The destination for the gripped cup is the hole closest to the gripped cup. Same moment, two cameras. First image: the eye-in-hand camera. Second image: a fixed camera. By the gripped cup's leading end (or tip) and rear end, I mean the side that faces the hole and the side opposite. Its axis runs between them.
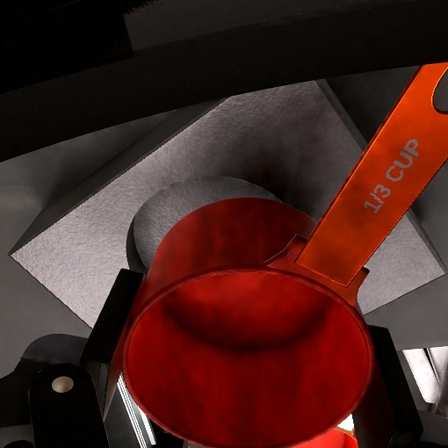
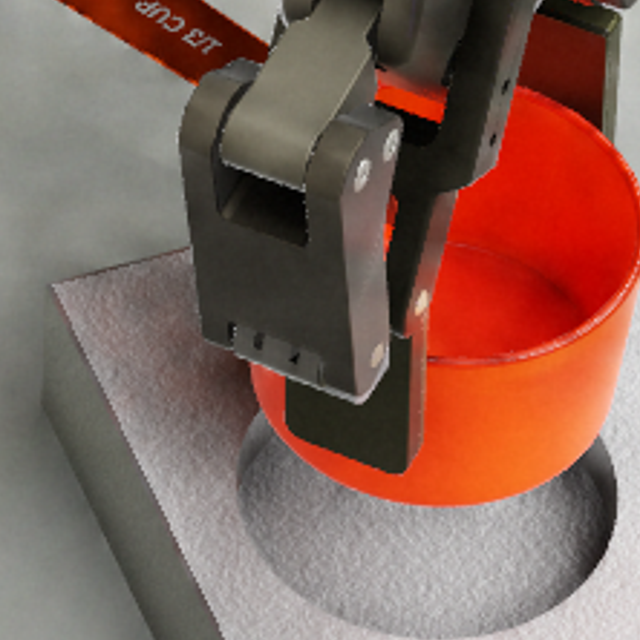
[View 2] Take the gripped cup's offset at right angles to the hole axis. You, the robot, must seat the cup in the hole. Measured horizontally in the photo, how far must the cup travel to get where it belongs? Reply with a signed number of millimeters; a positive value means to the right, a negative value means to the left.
+1.5 mm

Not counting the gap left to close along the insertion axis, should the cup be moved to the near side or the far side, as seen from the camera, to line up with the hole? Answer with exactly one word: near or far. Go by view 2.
near

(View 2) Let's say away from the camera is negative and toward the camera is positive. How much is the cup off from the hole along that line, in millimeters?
-11.6 mm

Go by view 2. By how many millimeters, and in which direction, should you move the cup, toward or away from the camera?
11.6 mm toward the camera
